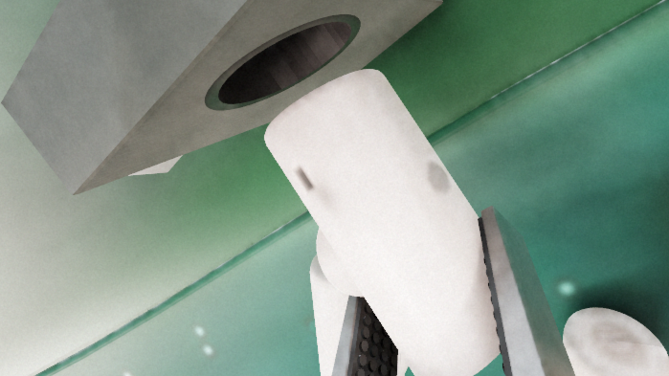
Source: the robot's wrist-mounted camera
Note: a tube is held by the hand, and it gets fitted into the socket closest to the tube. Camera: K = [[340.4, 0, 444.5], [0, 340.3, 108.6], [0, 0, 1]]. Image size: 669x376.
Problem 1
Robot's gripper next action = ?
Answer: Tilt the tube's tail end 2° right and 4° away from the camera, pivoting on its leading end. Shift the tube 1.7 mm left and 7.0 mm towards the camera. Then guide it straight in.
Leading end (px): (324, 101)
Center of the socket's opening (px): (291, 64)
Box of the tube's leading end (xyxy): [262, 65, 377, 136]
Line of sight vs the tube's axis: 76°
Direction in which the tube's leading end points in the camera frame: [-0.56, -0.83, 0.03]
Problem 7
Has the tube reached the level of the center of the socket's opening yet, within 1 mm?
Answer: No
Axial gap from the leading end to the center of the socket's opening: 14.8 mm
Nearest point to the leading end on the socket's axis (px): (317, 101)
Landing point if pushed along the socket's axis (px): (299, 66)
